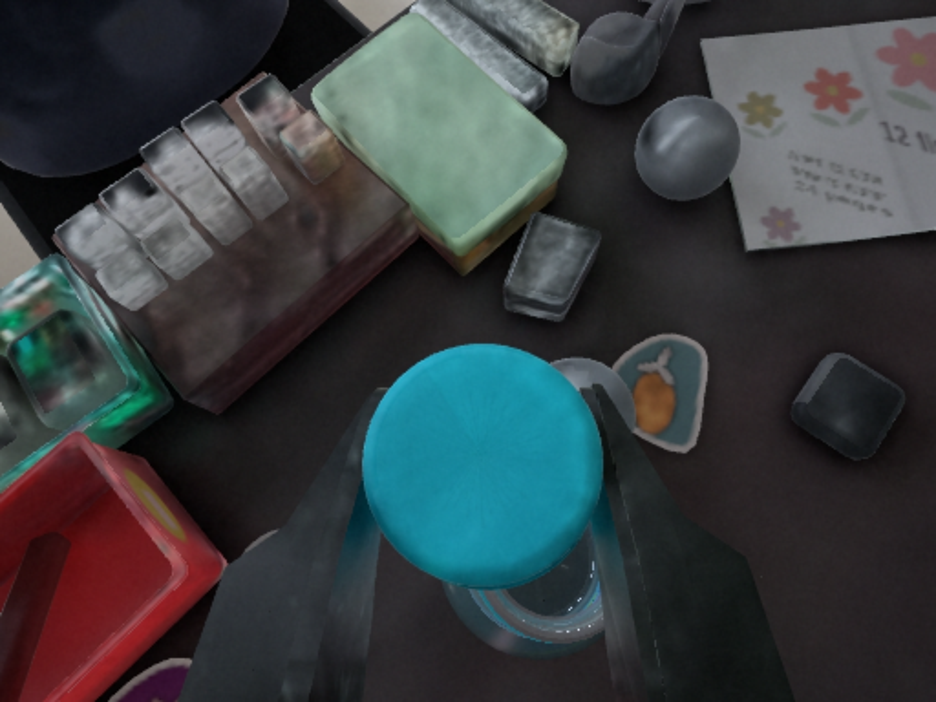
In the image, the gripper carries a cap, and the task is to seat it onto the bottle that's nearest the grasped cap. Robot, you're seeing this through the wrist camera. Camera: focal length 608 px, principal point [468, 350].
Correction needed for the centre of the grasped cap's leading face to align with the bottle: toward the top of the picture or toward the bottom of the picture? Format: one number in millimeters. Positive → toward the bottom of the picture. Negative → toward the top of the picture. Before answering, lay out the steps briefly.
Leading end at [486, 472], bottle at [557, 553]
Gap along the axis ≈ 9.0 mm
Pushed straight on, it lands at [488, 479]
Its miss has a component of 74.6 px toward the top of the picture
Scale that way ≈ 6.54 px/mm
Offset = 74.6 / 6.54 = 11.4 mm
Final answer: 11.4
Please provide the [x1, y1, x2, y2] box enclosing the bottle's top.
[480, 474, 637, 639]
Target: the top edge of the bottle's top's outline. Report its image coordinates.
[554, 473]
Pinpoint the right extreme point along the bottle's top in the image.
[638, 553]
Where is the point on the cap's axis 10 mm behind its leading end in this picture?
[483, 463]
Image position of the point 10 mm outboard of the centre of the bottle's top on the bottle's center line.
[562, 554]
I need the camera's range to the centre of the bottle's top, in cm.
10.0 cm
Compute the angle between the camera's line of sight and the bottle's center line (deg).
4 degrees
